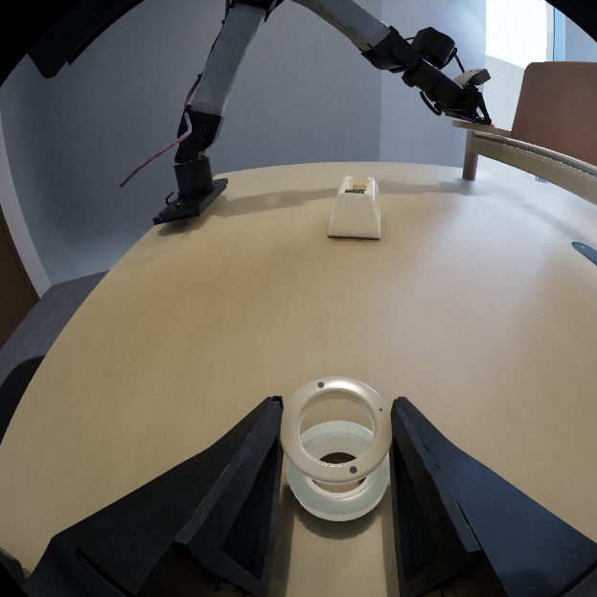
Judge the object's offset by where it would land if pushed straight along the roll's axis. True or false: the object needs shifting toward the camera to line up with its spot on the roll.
True

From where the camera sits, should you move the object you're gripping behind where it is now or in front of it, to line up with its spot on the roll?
In front

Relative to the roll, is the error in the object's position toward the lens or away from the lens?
Away from the lens

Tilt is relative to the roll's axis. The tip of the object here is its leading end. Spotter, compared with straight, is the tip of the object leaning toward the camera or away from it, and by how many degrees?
Away from the camera, 10.0°

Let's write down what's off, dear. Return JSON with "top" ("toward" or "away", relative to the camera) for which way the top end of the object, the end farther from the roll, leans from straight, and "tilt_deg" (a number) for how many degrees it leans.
{"top": "toward", "tilt_deg": 10.0}
